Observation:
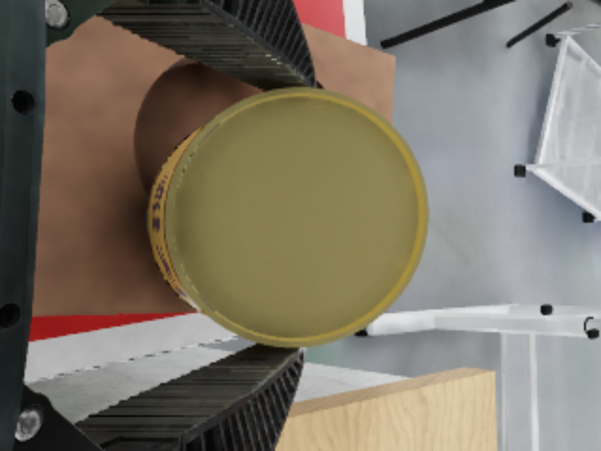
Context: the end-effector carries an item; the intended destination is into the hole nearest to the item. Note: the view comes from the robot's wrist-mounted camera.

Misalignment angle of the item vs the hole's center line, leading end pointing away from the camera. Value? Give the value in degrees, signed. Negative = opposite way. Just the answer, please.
12
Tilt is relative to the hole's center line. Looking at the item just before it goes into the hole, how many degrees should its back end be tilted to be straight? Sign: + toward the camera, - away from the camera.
-12°
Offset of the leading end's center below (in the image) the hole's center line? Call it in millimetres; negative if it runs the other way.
24
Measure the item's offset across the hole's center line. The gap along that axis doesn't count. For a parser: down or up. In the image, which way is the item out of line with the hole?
down
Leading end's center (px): [275, 216]
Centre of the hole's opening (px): [257, 150]
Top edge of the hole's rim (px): [226, 45]
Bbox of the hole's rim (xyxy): [133, 45, 351, 258]
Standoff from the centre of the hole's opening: 8 mm
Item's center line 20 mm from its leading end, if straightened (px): [305, 211]
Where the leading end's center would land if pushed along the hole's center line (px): [264, 218]
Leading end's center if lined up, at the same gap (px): [268, 146]
